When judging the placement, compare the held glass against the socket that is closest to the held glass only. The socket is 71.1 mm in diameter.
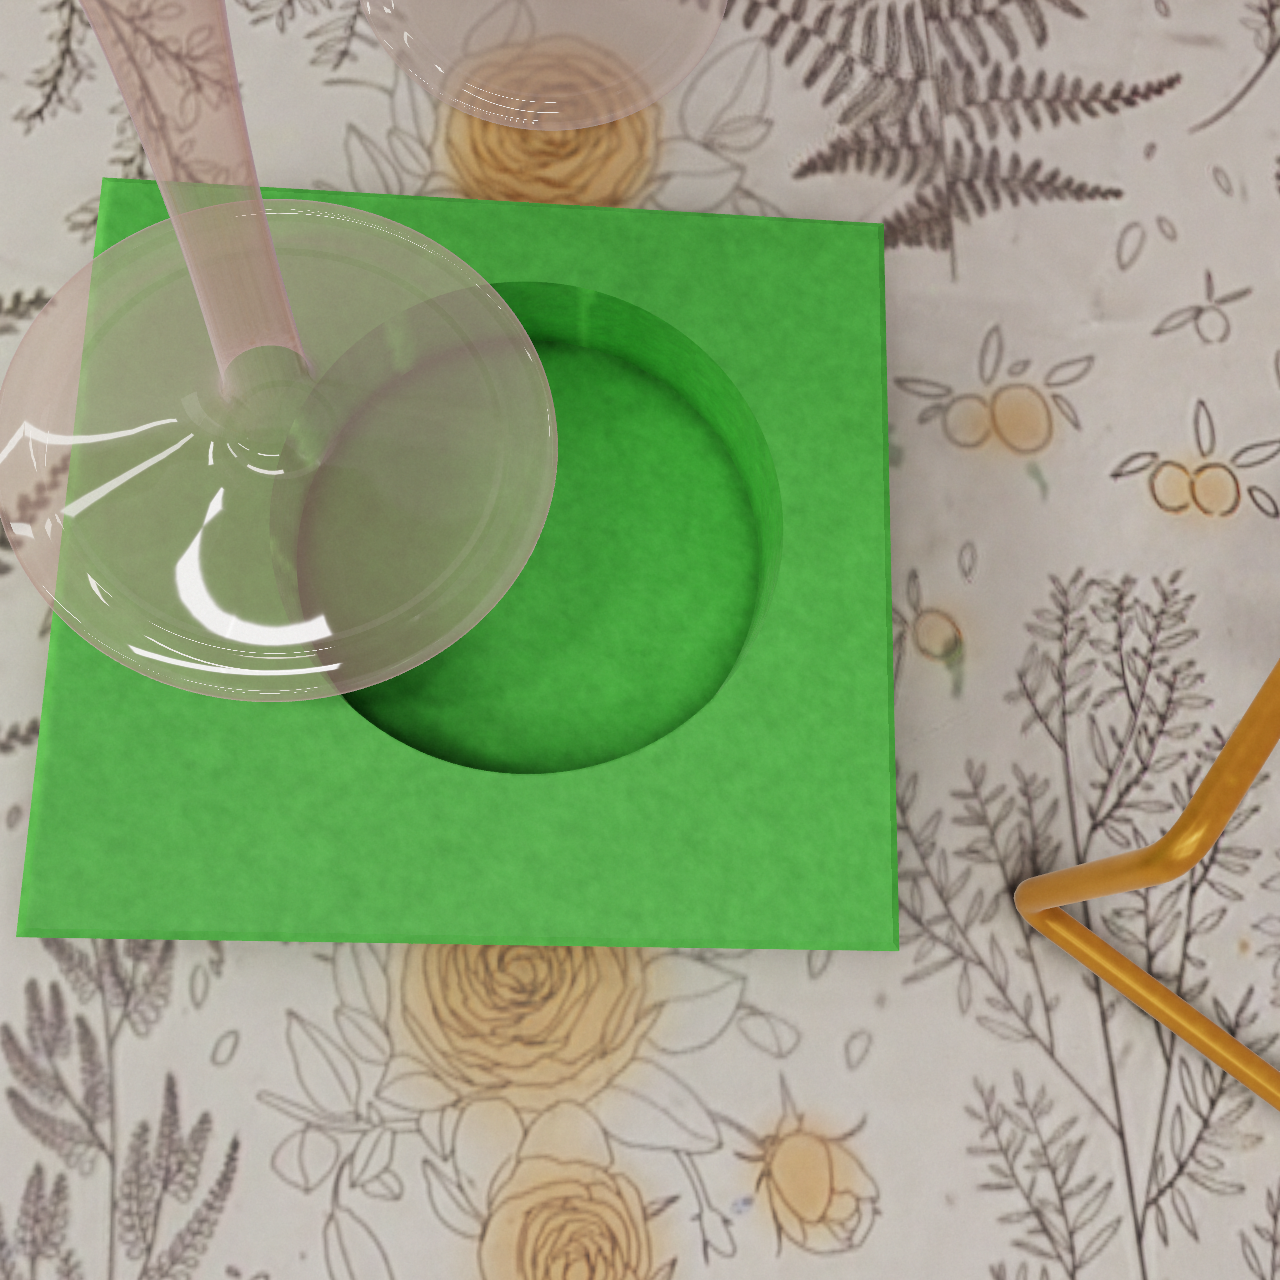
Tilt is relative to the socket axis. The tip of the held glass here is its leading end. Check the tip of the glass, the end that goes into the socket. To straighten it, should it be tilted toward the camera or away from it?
Away from it

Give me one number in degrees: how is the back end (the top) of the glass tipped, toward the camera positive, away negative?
-4.5°

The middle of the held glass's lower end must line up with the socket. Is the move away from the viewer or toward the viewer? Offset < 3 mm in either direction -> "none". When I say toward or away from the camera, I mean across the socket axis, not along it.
toward

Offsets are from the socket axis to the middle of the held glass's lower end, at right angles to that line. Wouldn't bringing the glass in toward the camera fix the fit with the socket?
Yes

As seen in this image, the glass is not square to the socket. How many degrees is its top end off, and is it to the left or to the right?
5.0 degrees, to the right

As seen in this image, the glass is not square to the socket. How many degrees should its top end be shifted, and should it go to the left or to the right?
5.0 degrees, to the left

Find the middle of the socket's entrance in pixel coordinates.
(530, 518)

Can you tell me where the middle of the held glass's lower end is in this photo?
(285, 441)

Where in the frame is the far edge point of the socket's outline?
(457, 290)

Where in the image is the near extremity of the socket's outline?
(609, 761)

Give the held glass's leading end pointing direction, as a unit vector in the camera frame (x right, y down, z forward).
[-0.14, 0.29, 0.95]

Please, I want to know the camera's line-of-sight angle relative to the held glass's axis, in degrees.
26.8 deg

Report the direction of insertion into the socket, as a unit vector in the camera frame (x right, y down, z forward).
[-0.08, 0.20, 0.98]

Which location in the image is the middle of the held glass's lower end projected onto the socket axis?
(529, 490)

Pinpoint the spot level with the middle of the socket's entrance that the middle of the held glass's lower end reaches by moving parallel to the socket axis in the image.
(303, 472)
